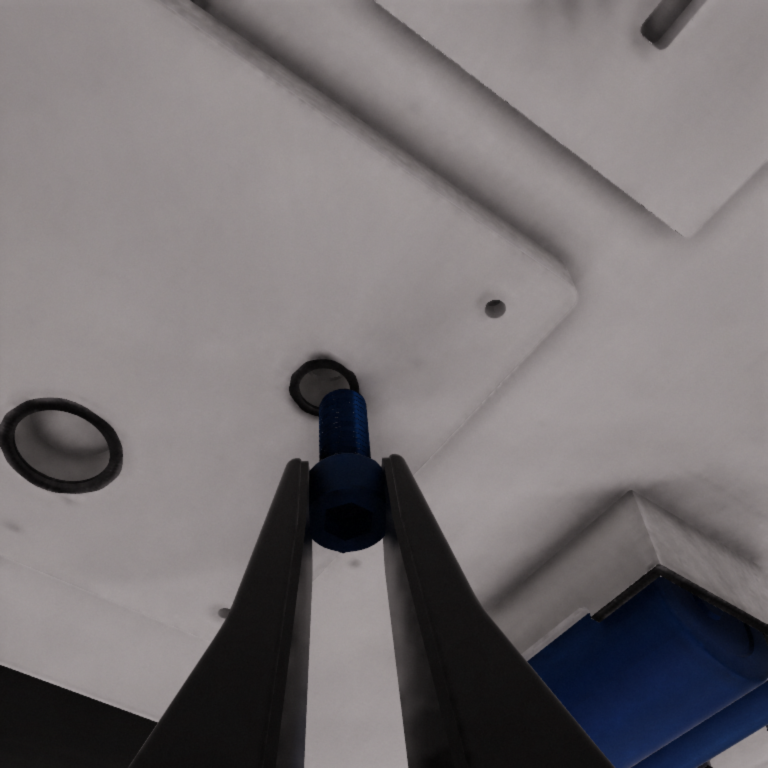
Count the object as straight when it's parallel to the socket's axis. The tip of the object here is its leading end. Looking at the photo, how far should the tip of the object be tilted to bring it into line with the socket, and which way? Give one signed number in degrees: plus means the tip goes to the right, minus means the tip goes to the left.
3.8°
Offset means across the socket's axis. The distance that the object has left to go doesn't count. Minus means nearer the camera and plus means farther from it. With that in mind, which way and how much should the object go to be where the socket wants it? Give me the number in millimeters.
-1.9 mm
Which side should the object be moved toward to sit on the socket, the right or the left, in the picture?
left
